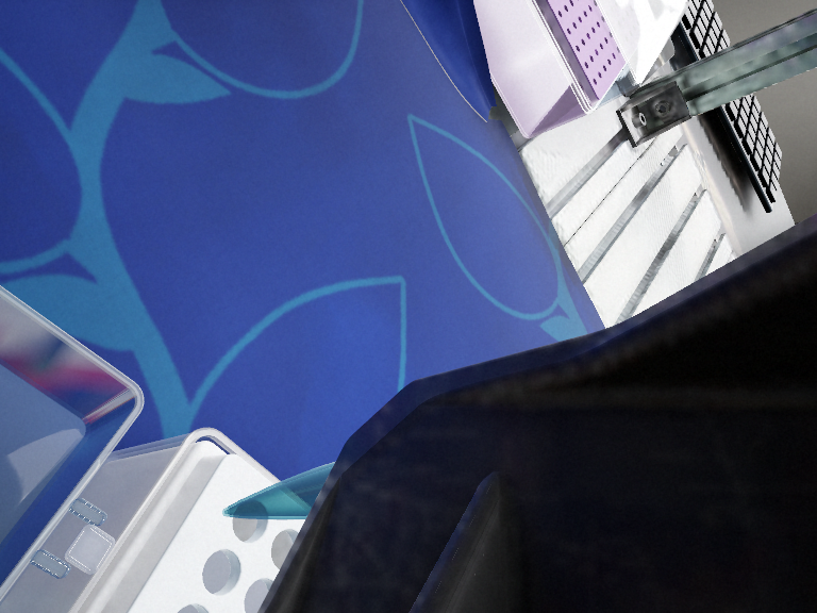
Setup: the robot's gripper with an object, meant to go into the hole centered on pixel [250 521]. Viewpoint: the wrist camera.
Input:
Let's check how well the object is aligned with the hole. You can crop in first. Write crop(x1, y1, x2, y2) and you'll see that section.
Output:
crop(130, 323, 420, 613)
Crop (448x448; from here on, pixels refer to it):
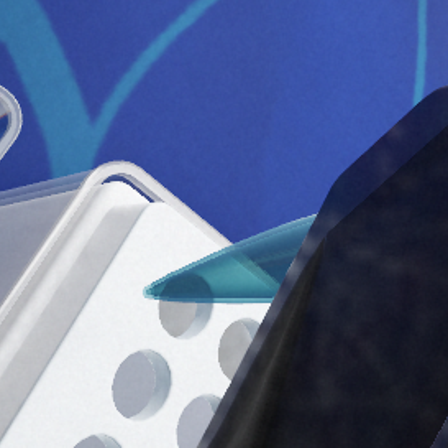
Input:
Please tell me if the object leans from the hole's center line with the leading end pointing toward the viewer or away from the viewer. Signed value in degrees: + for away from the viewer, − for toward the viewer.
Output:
+13.0
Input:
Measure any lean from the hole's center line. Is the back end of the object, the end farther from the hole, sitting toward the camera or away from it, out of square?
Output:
Toward the camera
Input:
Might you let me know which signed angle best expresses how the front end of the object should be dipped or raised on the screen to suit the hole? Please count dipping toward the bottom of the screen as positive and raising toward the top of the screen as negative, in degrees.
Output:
-3.0°
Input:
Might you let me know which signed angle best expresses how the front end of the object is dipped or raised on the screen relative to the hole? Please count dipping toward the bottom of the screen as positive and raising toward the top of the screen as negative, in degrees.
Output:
+3.0°
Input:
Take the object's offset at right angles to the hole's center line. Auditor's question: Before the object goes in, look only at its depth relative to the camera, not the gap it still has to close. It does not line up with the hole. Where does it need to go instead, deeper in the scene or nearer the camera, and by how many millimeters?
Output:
Deeper in the scene, 9.4 mm
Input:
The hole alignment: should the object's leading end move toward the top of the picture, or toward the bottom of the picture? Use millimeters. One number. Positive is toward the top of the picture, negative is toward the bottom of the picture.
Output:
-1.7
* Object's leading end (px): x=148, y=292
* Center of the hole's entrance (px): x=186, y=306
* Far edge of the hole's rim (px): x=213, y=305
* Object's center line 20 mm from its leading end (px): x=212, y=279
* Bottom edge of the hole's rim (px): x=184, y=339
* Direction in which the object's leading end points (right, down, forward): [-0.53, 0.30, 0.79]
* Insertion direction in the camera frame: [-0.71, 0.21, 0.67]
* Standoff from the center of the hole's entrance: 6.6 mm
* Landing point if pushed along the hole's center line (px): x=119, y=292
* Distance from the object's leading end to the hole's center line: 9.6 mm
